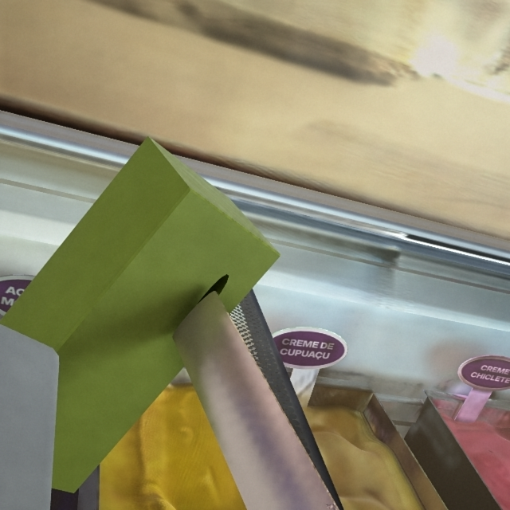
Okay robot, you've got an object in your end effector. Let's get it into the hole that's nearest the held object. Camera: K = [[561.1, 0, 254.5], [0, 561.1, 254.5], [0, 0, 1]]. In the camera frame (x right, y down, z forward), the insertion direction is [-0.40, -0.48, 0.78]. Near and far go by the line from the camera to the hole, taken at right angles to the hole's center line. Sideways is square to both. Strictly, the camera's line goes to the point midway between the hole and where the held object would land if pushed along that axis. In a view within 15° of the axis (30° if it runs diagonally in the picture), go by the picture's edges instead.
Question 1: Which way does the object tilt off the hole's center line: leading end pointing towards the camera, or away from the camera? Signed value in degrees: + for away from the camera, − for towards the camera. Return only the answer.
-6.8
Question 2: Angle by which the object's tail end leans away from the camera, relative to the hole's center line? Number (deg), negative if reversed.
+6.8
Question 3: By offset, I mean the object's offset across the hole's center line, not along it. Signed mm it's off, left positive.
4.5 mm
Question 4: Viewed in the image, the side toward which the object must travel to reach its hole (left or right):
Right
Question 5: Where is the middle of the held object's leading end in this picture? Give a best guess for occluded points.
(193, 314)
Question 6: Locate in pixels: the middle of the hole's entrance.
(207, 300)
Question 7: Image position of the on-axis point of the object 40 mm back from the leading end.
(260, 448)
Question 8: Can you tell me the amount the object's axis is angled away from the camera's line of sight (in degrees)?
46.8°
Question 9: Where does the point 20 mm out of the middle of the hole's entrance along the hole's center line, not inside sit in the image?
(237, 349)
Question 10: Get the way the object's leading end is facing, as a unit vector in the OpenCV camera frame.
[-0.40, -0.58, 0.71]
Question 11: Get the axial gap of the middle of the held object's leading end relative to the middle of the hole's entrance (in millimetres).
2.4 mm
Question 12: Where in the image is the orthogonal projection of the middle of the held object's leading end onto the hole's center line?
(210, 306)
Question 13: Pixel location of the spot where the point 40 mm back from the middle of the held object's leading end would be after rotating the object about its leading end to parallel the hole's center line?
(260, 432)
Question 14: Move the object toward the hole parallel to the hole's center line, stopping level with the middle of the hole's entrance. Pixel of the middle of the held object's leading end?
(190, 309)
